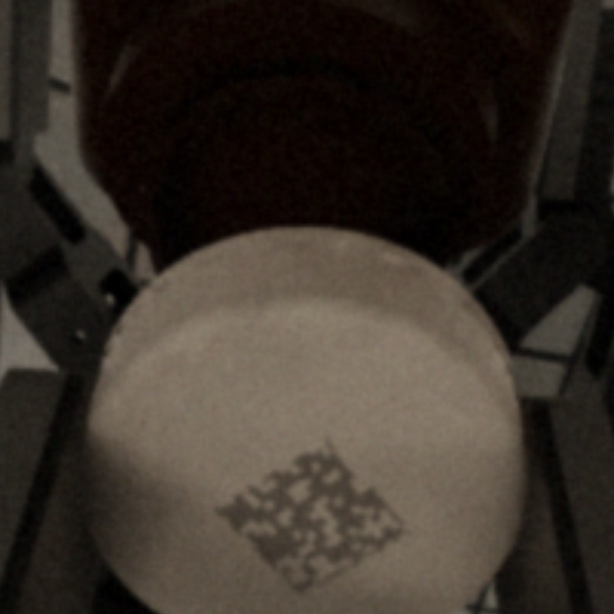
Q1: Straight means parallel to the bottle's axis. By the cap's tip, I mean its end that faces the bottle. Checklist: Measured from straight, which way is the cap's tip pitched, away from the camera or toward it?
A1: The tip is pitched 3.8° away from the camera.
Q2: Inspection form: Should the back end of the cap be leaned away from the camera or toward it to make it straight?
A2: The back end should be leaned 3.8° away from the camera.
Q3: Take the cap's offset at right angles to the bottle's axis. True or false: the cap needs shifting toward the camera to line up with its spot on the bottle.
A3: True
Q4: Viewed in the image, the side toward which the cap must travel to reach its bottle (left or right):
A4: Left
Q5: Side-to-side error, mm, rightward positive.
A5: 3 mm
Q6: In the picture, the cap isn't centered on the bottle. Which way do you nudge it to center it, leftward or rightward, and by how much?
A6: Leftward, 3 mm
